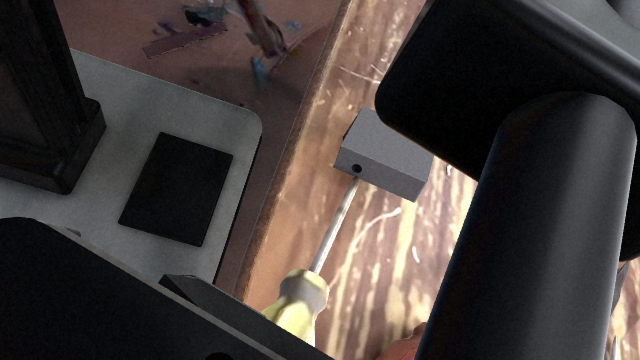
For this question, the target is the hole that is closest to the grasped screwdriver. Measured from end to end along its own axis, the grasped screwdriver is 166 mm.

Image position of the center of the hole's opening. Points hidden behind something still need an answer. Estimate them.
(356, 168)
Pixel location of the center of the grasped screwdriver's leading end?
(357, 176)
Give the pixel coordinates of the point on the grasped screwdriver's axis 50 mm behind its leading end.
(325, 245)
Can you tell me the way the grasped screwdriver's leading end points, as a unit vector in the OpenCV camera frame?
[0.35, -0.61, 0.72]
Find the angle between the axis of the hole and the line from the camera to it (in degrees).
40 deg
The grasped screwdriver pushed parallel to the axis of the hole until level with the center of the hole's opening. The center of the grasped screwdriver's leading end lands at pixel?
(358, 175)
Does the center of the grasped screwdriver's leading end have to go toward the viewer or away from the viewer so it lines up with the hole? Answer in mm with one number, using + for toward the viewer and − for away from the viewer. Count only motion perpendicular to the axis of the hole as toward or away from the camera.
+4.1
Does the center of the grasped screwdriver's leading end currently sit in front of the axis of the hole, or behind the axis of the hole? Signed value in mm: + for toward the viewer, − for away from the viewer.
-4.1
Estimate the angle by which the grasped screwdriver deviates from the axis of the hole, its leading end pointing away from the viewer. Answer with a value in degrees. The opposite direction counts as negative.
-1
